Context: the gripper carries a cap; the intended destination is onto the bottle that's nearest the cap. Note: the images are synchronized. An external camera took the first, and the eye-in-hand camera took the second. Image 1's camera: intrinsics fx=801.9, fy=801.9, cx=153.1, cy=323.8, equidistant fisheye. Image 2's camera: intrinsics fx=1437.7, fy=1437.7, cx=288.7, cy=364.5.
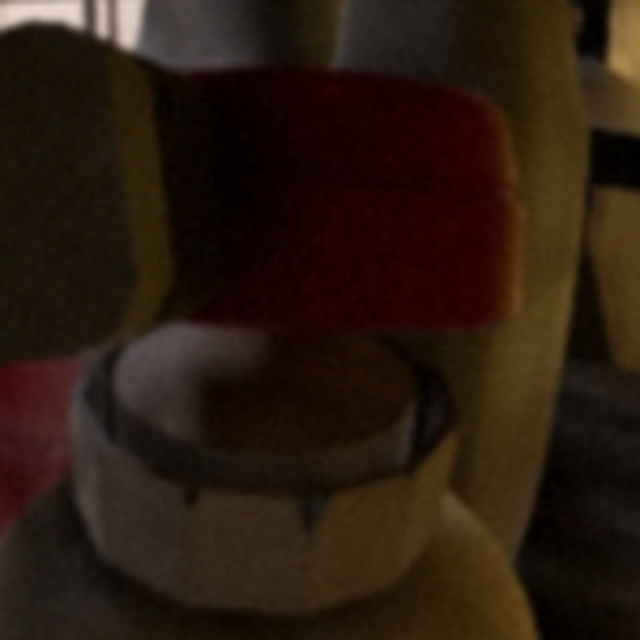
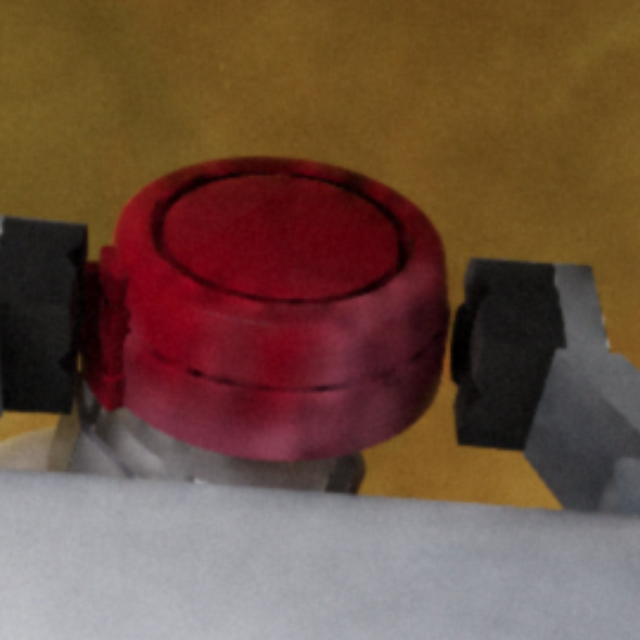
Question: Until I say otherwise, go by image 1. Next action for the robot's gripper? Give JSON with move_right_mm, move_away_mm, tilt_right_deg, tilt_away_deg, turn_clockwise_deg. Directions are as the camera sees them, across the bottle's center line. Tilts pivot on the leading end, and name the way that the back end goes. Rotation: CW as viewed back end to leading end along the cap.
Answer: {"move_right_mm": -1.2, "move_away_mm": 2.1, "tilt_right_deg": 0, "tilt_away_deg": -15, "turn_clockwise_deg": 0}

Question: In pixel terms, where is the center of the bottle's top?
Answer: (265, 371)

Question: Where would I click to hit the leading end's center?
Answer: (281, 296)

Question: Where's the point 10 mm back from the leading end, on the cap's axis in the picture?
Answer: (285, 190)

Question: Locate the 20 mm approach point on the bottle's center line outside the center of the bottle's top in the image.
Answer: (272, 179)

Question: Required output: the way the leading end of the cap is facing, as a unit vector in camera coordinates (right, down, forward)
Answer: [-0.02, 0.99, 0.15]

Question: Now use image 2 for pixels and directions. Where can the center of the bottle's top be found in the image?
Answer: (226, 415)

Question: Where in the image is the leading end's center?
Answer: (261, 355)

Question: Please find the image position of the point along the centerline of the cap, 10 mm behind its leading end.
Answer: (267, 289)

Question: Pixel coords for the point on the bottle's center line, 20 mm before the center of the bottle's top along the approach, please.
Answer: (277, 287)

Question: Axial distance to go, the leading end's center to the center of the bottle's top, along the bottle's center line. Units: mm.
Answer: 9.2 mm

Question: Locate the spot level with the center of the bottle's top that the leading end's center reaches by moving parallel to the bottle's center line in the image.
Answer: (239, 411)

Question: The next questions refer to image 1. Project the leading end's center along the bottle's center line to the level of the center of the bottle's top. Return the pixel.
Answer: (277, 381)

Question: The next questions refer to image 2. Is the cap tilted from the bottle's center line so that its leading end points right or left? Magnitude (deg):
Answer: 13.6 degrees right

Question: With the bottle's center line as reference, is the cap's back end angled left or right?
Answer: left
